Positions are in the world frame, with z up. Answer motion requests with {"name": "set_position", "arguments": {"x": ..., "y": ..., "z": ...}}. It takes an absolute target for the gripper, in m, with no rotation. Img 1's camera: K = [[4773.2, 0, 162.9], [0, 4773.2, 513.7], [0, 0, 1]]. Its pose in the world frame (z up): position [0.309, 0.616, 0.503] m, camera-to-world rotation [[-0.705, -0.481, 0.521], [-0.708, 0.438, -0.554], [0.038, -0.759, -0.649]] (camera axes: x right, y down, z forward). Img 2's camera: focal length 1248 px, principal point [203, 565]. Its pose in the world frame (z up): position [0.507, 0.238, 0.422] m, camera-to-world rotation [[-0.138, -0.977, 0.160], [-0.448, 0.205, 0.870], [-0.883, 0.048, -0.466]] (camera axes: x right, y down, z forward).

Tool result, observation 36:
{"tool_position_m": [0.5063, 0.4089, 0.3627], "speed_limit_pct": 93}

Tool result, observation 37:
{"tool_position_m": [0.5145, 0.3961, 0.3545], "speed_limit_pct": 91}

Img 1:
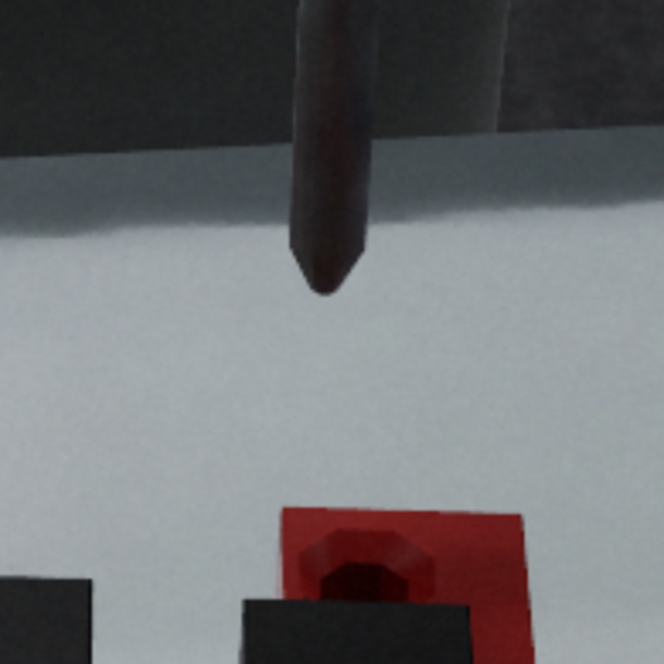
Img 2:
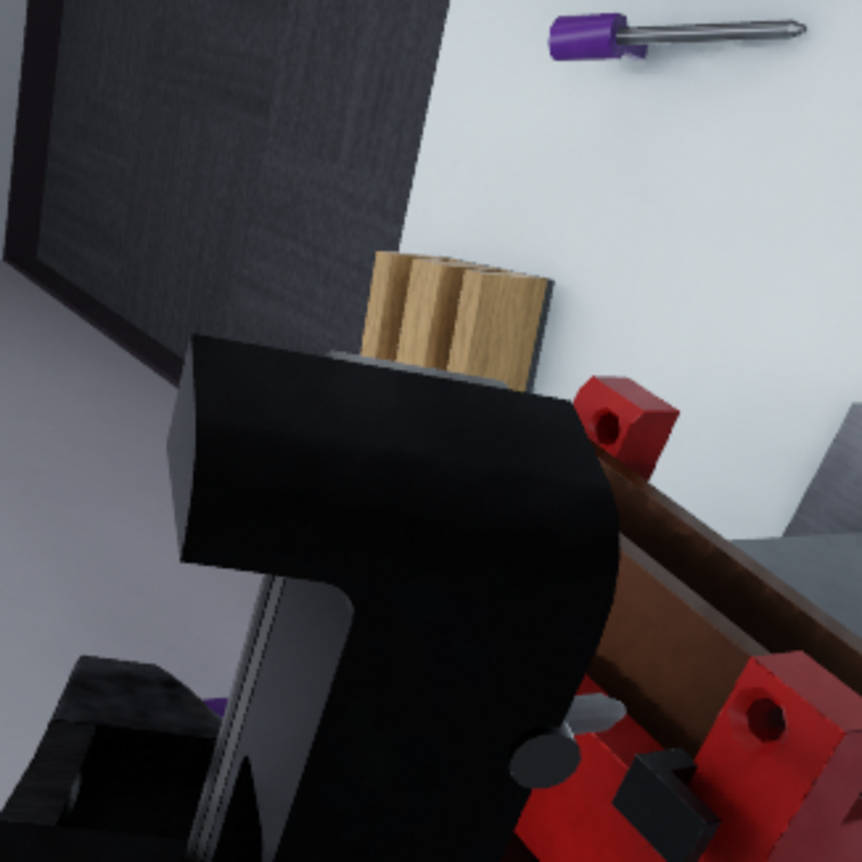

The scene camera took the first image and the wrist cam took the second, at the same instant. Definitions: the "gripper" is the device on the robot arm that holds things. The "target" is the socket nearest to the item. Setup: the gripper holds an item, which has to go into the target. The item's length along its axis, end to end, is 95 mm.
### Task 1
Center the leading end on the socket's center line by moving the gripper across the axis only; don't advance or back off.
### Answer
{"name": "set_position", "arguments": {"x": 0.5094, "y": 0.3939, "z": 0.3545}}

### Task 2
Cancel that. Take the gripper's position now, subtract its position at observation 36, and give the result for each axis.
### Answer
[0.0082, -0.0128, -0.0082]

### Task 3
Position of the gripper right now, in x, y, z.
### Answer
[0.5145, 0.3961, 0.3545]

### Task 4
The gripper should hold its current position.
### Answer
{"name": "set_position", "arguments": {"x": 0.5145, "y": 0.3961, "z": 0.3545}}
